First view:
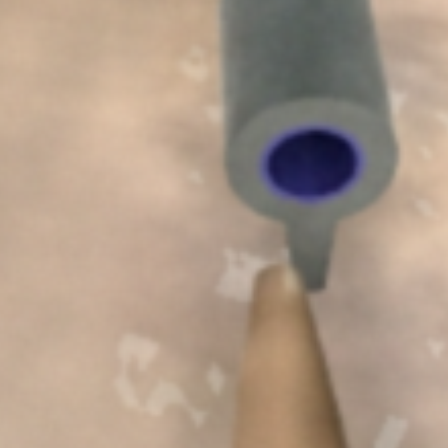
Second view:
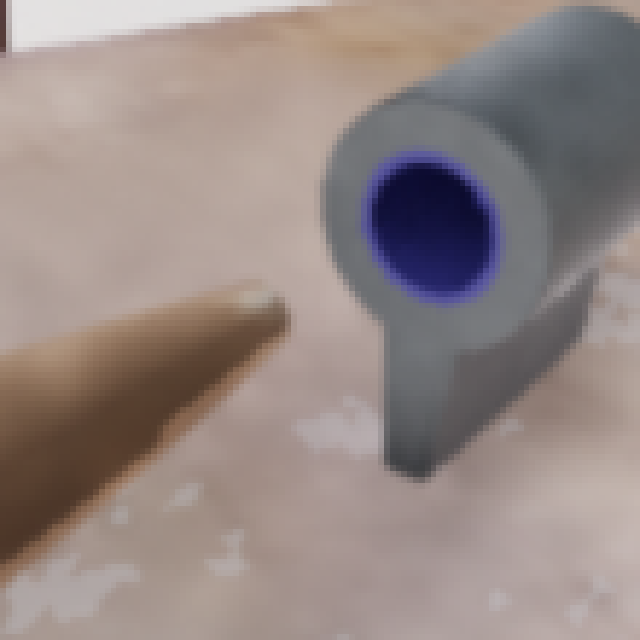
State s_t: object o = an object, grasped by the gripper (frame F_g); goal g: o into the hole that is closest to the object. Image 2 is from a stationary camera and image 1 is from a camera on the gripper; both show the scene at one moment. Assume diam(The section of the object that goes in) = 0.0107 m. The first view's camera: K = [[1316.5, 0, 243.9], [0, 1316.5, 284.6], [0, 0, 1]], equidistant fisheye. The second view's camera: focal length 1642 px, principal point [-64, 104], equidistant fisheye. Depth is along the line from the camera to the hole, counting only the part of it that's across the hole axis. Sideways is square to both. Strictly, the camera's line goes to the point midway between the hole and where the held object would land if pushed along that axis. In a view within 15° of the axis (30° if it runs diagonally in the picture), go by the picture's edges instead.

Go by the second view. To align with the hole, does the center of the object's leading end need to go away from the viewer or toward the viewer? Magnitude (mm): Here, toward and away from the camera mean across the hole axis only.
6 mm toward

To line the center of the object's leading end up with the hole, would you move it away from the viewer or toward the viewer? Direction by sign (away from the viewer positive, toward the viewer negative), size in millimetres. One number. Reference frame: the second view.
-6

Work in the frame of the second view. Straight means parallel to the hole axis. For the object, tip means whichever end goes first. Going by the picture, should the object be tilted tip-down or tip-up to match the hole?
tip-up

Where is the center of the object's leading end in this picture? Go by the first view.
[277, 274]

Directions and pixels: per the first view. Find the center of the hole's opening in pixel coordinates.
[312, 164]

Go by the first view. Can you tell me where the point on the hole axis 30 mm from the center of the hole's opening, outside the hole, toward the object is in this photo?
[331, 332]

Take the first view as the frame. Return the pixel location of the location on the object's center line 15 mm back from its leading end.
[283, 362]

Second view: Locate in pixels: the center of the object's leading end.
[267, 311]

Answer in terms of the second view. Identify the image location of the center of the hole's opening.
[430, 228]

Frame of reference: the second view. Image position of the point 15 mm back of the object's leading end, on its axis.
[154, 375]

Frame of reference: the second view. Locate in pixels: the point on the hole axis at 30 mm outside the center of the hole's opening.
[235, 359]

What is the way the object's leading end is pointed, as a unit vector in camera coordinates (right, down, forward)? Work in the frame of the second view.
[0.72, -0.24, 0.65]

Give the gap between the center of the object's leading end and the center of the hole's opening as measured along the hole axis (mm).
17

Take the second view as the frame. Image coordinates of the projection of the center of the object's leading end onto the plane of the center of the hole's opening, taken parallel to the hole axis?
[373, 242]

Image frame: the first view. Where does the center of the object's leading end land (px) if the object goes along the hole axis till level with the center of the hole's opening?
[270, 183]

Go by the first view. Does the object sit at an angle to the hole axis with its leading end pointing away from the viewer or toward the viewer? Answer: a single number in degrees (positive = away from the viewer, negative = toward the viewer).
2
